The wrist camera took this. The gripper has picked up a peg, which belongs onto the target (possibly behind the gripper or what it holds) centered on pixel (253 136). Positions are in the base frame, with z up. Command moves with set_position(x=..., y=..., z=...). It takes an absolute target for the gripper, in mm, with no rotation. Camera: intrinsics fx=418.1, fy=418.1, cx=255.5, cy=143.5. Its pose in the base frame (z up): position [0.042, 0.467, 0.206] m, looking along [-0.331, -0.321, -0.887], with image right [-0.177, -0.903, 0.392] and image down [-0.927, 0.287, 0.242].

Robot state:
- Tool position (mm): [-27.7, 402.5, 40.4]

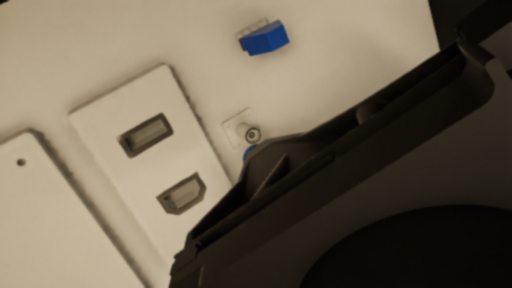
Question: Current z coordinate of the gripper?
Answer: 40.4

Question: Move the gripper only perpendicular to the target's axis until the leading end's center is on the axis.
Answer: set_position(x=-21.1, y=397.3, z=40.4)
